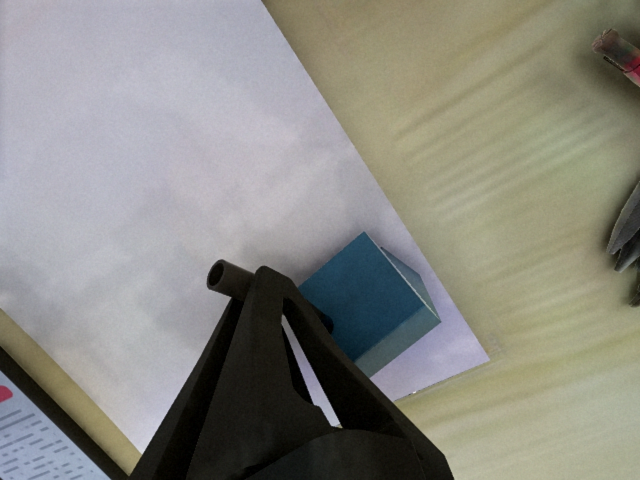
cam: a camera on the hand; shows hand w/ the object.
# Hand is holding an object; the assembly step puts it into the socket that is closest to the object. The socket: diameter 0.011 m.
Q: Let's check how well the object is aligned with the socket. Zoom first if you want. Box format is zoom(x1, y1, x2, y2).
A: zoom(280, 280, 380, 380)
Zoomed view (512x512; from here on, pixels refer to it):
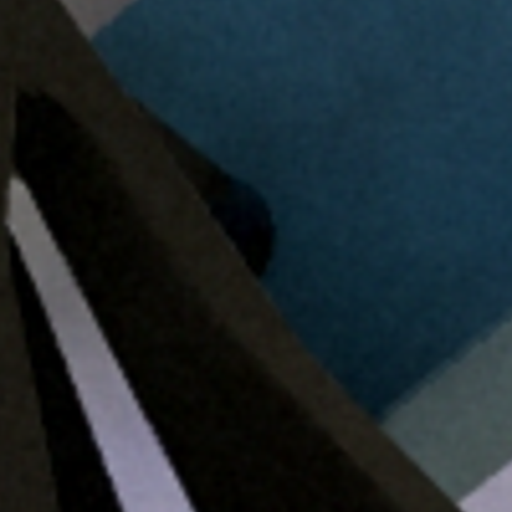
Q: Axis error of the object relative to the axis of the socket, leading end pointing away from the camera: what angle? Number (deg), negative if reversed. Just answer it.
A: -11.2
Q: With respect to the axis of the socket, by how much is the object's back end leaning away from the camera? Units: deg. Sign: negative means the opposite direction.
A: 11.2
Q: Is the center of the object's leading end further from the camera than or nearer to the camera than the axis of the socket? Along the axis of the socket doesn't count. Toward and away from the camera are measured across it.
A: Further
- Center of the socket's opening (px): [213, 242]
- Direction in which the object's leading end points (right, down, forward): [0.67, 0.40, 0.63]
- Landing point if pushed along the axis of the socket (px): [219, 189]
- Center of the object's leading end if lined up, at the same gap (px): [211, 241]
